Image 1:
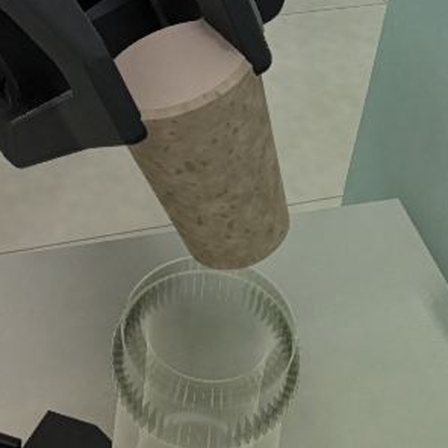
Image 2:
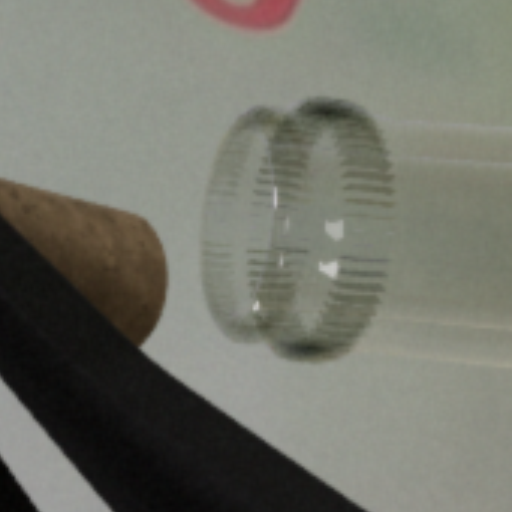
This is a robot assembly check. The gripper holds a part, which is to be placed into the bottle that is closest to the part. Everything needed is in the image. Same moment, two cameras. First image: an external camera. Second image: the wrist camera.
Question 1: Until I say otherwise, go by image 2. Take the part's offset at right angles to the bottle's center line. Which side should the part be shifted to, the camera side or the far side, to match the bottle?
The camera side, 1.6 mm.

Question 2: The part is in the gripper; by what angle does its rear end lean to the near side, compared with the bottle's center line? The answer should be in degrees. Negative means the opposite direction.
21

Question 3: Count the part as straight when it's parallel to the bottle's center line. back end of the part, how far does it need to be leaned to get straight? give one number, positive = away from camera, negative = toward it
+21°

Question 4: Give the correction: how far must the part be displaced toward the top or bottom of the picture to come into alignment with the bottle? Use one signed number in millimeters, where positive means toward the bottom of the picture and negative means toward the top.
-8.4 mm
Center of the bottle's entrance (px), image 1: (210, 317)
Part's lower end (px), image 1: (239, 233)
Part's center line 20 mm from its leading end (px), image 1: (202, 137)
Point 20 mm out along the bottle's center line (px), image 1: (220, 234)
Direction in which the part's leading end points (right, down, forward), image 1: [0.30, 0.78, 0.55]
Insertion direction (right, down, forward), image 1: [-0.06, 0.76, 0.64]
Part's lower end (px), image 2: (127, 284)
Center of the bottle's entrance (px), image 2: (234, 222)
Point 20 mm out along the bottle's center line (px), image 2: (68, 206)
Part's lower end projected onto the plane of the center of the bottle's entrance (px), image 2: (223, 292)
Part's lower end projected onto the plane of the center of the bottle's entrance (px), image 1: (232, 281)

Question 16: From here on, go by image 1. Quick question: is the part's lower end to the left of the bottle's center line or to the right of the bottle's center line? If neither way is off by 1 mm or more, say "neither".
Right

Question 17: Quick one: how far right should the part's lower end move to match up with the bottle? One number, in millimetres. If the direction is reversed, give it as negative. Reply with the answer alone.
-2.9

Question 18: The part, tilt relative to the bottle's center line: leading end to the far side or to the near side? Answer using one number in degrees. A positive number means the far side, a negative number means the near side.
-2
